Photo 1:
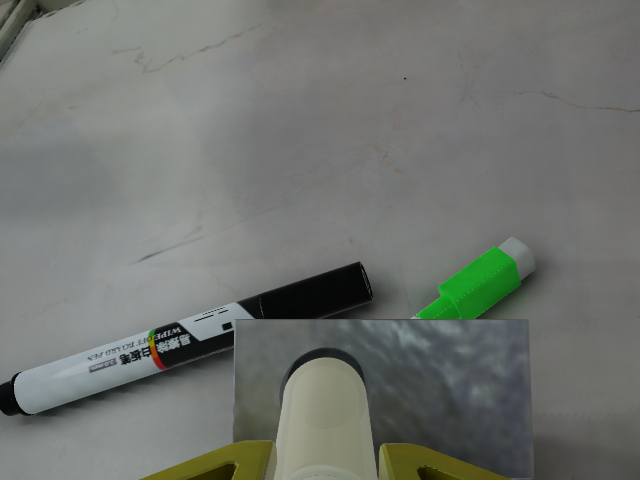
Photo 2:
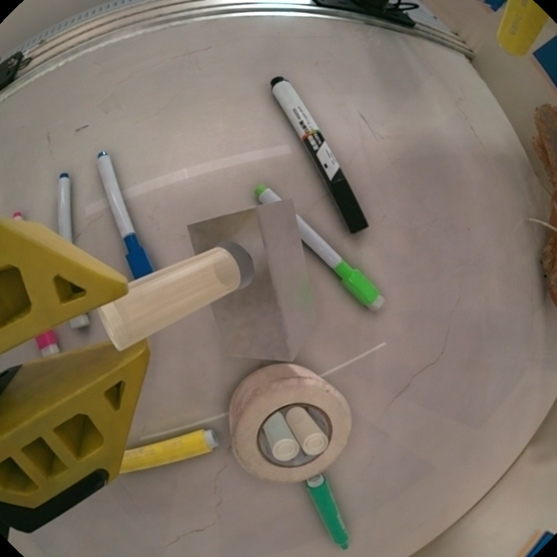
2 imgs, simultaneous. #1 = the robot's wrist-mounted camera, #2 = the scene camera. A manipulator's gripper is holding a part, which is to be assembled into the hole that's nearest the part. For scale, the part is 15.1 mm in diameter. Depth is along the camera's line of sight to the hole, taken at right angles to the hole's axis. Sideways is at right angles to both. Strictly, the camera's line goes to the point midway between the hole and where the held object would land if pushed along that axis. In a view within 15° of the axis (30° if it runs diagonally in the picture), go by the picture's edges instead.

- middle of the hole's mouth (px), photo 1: (325, 394)
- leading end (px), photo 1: (325, 397)
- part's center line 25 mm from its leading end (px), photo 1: (324, 462)
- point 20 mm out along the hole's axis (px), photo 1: (325, 406)
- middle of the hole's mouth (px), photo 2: (231, 265)
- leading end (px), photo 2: (224, 269)
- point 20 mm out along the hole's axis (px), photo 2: (193, 288)
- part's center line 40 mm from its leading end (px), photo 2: (109, 323)
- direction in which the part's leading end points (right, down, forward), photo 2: [0.62, -0.36, 0.70]
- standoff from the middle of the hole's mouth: 4.0 mm
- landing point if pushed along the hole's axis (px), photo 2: (231, 265)
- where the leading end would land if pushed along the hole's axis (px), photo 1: (325, 395)
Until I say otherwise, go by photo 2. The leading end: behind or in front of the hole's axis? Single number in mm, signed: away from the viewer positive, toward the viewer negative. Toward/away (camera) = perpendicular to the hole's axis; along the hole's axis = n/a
0.1
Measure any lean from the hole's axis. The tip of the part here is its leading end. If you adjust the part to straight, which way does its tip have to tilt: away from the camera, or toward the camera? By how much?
Away from the camera, 15 degrees
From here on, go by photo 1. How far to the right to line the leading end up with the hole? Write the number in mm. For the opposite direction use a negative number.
0.1
